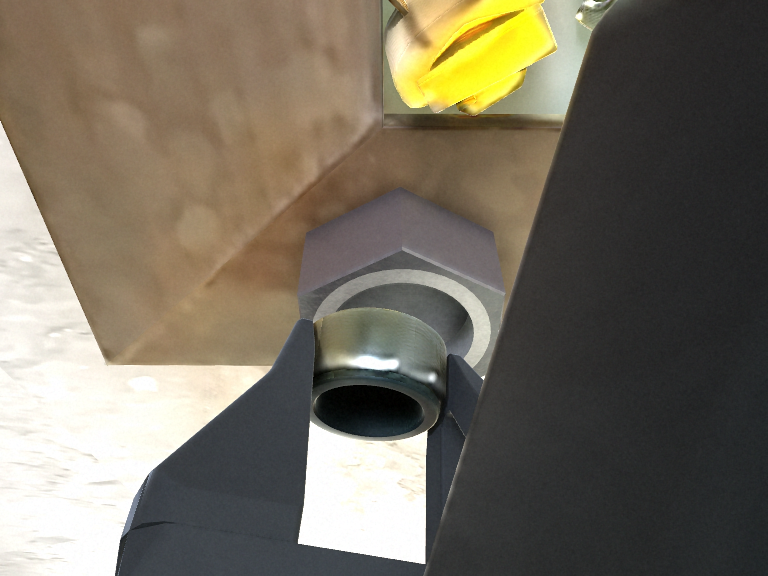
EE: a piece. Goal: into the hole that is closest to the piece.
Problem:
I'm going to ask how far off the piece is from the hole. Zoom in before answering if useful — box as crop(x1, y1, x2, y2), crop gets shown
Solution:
crop(120, 140, 500, 520)
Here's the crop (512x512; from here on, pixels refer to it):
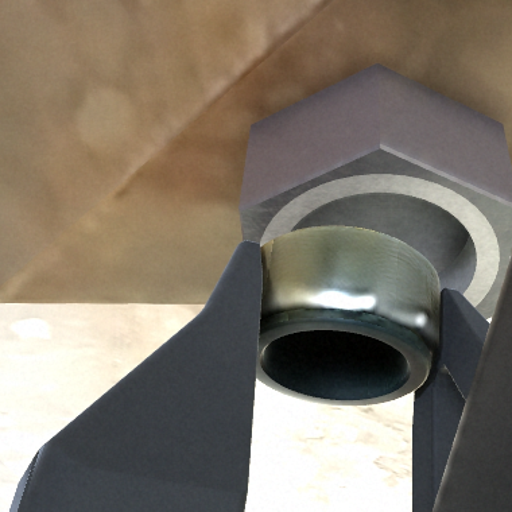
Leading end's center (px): x=343, y=279
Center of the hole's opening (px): x=378, y=265
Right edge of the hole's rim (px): x=476, y=265
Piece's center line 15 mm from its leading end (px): x=336, y=352
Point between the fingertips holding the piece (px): x=342, y=289
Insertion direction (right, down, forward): [0.00, -0.67, 0.74]
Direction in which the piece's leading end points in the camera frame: [0.07, -0.79, 0.61]
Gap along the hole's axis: 7 mm
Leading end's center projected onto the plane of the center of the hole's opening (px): x=343, y=251
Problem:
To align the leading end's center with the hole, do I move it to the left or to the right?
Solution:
Right
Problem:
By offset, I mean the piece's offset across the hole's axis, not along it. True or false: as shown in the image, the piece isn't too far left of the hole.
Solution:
False
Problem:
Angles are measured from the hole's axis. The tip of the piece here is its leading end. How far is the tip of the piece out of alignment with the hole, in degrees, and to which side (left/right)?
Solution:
4 degrees, right
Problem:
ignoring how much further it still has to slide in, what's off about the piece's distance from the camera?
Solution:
it's too close
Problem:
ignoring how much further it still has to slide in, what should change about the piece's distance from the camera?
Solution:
make it farther
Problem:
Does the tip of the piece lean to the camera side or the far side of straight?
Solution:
It leans to the camera side, by 10°.
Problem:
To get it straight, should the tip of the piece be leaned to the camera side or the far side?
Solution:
Lean it 10° to the far side.
